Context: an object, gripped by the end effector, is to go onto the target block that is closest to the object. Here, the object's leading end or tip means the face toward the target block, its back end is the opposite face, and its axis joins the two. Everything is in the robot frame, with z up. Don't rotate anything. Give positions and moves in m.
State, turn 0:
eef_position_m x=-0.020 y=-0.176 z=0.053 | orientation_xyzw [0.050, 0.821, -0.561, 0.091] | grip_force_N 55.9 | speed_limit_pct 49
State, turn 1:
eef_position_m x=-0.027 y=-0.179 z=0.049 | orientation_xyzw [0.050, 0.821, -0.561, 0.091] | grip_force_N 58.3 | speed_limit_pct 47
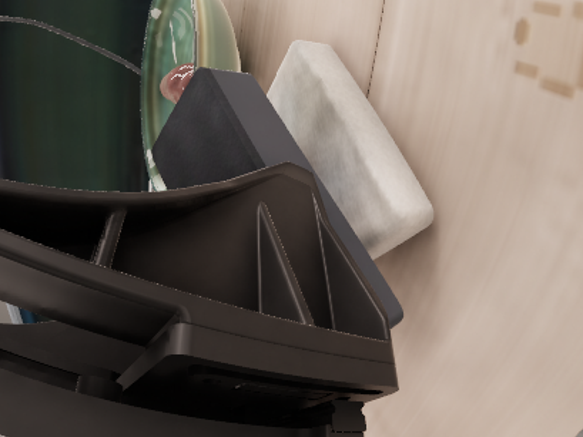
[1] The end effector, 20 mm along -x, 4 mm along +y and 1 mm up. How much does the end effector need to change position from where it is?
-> x=-0.020 y=0.004 z=0.001

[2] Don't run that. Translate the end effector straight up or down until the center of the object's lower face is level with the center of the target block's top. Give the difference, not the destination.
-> x=0.000 y=0.000 z=-0.019
